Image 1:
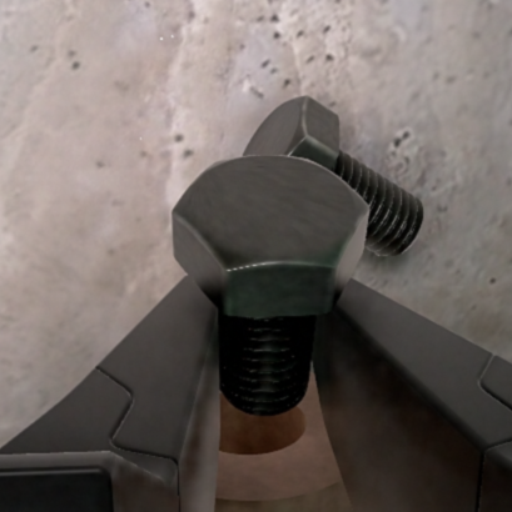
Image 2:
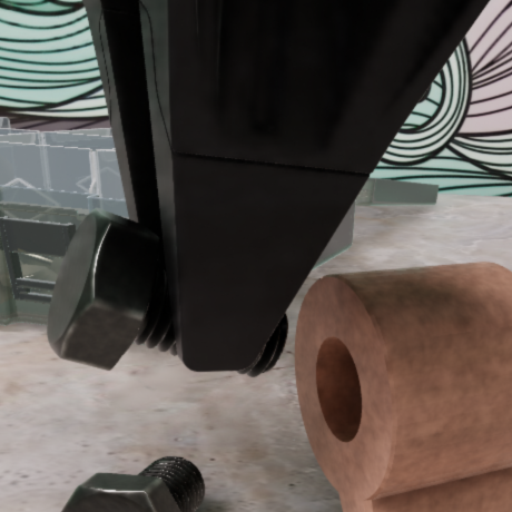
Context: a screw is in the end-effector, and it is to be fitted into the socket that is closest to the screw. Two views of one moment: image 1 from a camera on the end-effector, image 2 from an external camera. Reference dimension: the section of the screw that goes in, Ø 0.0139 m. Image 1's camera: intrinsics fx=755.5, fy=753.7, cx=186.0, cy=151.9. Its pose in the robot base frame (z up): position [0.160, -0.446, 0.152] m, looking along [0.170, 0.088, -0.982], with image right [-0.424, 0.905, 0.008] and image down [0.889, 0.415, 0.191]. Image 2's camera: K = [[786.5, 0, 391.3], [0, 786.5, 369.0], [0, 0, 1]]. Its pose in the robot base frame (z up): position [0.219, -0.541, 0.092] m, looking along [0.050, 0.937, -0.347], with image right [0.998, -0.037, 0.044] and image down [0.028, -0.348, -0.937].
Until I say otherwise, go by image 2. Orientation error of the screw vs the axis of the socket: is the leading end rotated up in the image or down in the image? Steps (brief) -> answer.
Leading end at (270, 341)
30 mm back along its center line: (96, 287)
If it were straight, that would be at (86, 363)
The difference has a component of 73.0 px up in the image
At about 6.56 px/mm, that's 73.0 / 6.56 = 11.1 mm
Its tail end leans asin(11.1 / 30) = 22° that way, so its leading end points down in the image
=> down

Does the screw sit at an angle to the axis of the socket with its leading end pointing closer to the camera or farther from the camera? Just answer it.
farther

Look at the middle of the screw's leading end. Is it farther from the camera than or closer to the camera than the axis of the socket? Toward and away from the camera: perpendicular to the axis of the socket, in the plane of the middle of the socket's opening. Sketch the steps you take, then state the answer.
Image 2: leading end at (270, 341), socket at (337, 389)
Image 1: leading end at (262, 381), socket at (246, 420)
Let g be the gap along the axis, d the offset away from image 2's camera, and s the offset downward in image 2
s ≈ -10.1 mm
In image 2 it looks 10.2 mm out along the axis: 0.92 g + 0.4 d + 0.02 s = 10.2
In image 1 it looks 2.5 mm across the axis (right is positive): 0.9 d - 0.44 s = 2.5
Solving: g = 12.2 mm, d = -2.2 mm
=> closer
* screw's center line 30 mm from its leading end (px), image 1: (271, 225)
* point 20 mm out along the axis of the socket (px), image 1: (244, 305)
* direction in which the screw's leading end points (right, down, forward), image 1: [0.02, 0.82, 0.57]
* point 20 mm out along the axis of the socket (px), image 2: (231, 406)
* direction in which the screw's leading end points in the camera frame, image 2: [0.79, 0.25, 0.56]
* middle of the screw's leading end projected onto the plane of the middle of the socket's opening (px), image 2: (334, 333)
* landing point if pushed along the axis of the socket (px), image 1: (263, 456)
